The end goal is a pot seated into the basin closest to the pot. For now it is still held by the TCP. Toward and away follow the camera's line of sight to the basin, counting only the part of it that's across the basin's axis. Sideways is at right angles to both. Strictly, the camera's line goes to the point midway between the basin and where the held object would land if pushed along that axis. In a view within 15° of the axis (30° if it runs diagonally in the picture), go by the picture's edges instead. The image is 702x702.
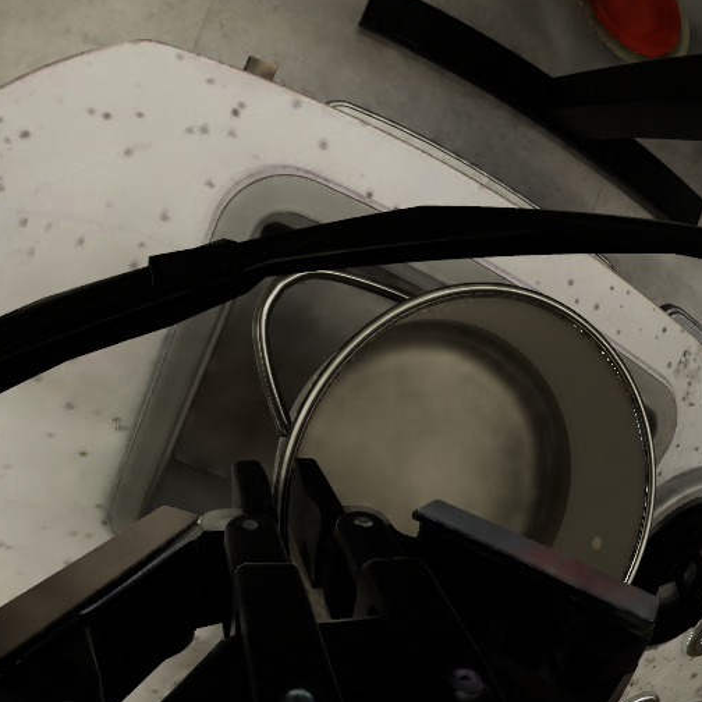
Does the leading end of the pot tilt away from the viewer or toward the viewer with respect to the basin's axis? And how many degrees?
away, 15.4°

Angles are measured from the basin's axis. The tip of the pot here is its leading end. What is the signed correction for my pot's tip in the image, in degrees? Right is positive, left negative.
11.4°

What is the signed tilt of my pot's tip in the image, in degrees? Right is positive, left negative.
-11.4°

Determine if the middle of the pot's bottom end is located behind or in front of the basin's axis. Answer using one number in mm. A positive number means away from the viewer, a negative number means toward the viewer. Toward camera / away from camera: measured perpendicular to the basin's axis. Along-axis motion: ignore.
-25

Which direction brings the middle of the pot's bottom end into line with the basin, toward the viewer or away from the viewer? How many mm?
away, 25 mm

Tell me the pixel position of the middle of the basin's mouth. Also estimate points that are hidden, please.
(425, 477)

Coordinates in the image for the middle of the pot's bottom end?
(422, 477)

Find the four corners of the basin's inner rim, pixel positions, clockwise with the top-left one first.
(267, 201), (665, 419), (502, 649), (131, 535)

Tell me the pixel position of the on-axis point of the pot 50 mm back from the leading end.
(475, 506)

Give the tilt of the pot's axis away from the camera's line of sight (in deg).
22.2°

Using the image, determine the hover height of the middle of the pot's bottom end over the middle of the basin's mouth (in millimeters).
34 mm

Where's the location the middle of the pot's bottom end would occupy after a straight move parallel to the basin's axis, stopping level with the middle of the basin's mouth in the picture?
(399, 438)

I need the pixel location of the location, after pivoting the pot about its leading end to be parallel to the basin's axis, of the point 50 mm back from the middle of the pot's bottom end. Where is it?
(466, 555)
